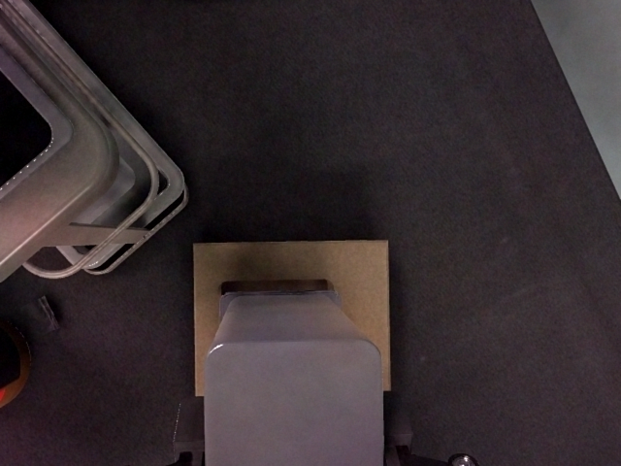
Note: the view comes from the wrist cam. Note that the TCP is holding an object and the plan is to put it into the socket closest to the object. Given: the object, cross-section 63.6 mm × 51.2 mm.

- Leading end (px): (281, 365)
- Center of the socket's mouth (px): (277, 351)
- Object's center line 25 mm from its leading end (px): (283, 378)
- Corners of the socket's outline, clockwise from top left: (217, 281), (333, 278), (336, 421), (219, 426)
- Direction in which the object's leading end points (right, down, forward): [-0.07, 0.01, 1.00]

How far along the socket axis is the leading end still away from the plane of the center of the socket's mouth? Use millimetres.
Can't tell exactly from nearly end-on: probably 7 to 38 mm. A side view would settle it.
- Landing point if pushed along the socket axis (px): (280, 357)

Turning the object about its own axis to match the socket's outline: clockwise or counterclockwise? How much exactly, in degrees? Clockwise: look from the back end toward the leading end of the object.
Counterclockwise, 0.1°

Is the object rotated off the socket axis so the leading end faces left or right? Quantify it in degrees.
Right, 0.4°

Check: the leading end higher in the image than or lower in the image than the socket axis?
Lower

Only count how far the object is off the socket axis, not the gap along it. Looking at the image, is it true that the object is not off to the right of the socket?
No

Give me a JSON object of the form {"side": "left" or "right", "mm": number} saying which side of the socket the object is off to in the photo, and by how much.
{"side": "right", "mm": 1.2}
